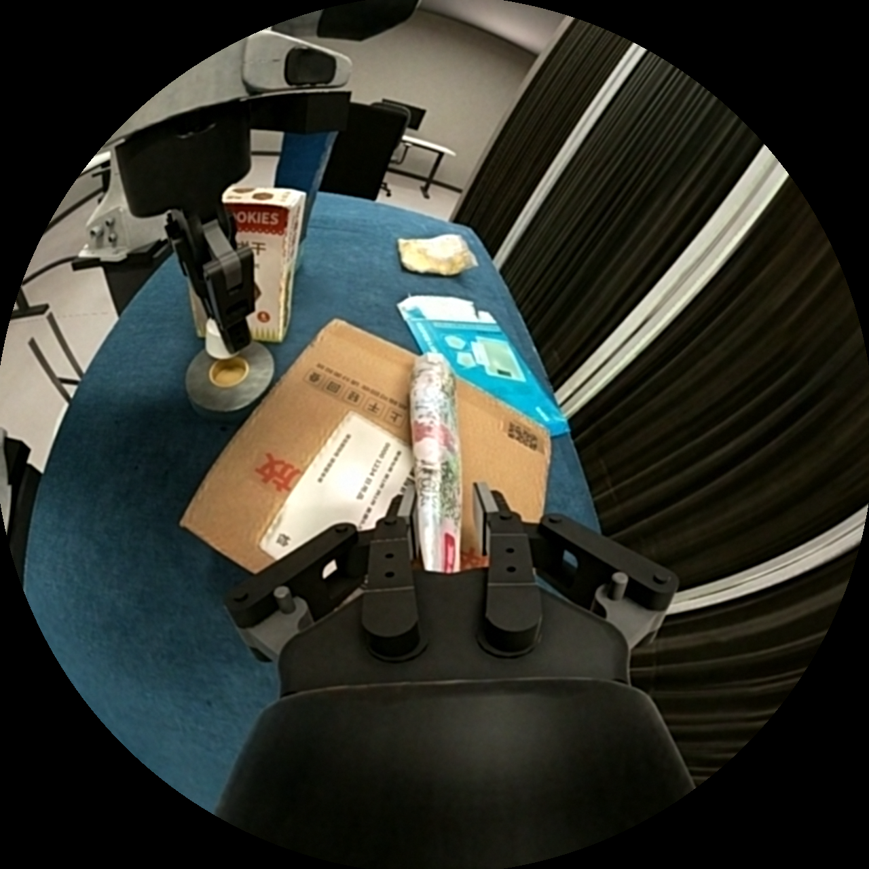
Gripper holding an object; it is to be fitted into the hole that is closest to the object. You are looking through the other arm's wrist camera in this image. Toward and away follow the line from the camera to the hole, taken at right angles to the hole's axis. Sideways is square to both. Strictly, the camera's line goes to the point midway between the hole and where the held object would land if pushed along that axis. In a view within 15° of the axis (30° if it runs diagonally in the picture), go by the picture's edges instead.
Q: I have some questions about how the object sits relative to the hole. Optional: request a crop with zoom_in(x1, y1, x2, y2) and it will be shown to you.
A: zoom_in(170, 310, 270, 410)
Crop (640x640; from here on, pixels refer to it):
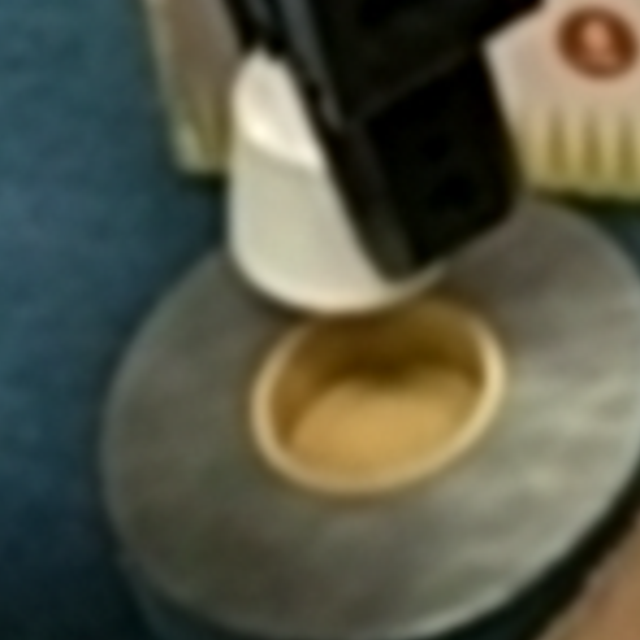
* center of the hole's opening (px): (376, 387)
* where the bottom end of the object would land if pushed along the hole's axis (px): (369, 376)
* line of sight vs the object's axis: 52°
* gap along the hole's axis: 27.1 mm
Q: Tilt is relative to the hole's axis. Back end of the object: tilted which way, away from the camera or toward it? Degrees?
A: Away from the camera, 3°
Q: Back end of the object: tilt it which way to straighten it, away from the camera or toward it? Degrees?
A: Toward the camera, 3°
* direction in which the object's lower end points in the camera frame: [-0.52, 0.60, 0.61]
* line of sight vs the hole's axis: 44°
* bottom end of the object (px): (340, 237)
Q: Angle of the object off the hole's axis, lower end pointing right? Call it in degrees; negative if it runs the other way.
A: -15
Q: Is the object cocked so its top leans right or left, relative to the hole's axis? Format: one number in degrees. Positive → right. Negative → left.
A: 15
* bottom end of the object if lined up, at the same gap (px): (347, 248)
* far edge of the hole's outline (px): (358, 304)
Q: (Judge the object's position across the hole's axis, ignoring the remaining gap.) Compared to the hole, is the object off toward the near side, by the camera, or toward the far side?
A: Toward the far side, 2.4 mm.
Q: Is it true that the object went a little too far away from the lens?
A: Yes
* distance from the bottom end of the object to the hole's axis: 2.5 mm
